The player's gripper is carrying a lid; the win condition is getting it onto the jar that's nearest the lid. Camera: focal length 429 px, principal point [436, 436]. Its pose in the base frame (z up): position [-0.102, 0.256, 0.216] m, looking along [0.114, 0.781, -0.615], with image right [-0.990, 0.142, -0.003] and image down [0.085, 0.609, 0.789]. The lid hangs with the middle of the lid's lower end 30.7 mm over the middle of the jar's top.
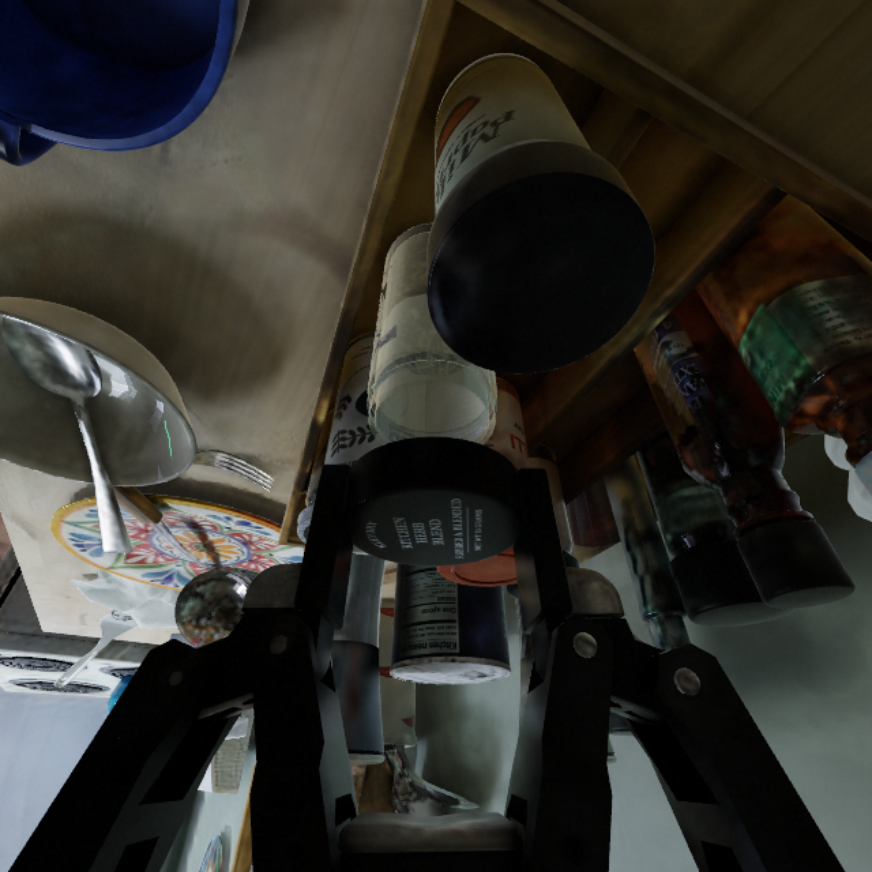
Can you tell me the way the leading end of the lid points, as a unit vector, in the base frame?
[0.00, 0.00, -1.00]
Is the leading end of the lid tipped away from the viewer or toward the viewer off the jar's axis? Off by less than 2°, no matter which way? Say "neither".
neither
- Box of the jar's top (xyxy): [369, 379, 494, 460]
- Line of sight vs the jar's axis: 50.6°
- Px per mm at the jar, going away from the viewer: 1.8
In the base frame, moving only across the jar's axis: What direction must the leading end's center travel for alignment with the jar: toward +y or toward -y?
+y
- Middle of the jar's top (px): [432, 424]
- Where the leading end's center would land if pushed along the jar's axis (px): [434, 408]
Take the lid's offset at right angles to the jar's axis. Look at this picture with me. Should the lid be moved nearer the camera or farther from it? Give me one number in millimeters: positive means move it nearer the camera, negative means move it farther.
-8.8 mm
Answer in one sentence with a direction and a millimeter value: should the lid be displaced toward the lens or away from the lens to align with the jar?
It should be displaced 8.8 mm away from the lens.
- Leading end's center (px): [433, 487]
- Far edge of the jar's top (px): [431, 461]
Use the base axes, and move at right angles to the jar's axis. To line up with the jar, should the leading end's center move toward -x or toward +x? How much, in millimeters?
2.0 mm +x
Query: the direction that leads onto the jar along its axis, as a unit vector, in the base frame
[0.00, 0.00, -1.00]
